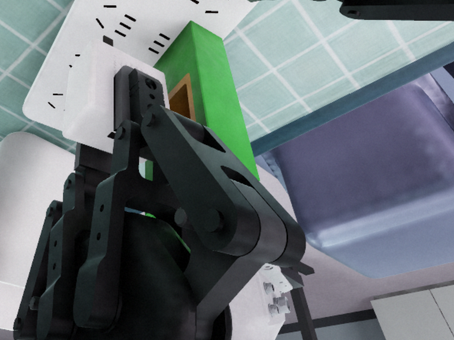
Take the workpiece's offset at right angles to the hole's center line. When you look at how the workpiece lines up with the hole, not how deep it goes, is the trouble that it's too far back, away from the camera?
Yes

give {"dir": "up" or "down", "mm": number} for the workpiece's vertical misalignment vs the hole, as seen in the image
{"dir": "up", "mm": 3}

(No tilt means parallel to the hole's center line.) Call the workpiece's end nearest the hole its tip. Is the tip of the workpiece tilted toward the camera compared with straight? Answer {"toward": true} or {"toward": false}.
{"toward": false}
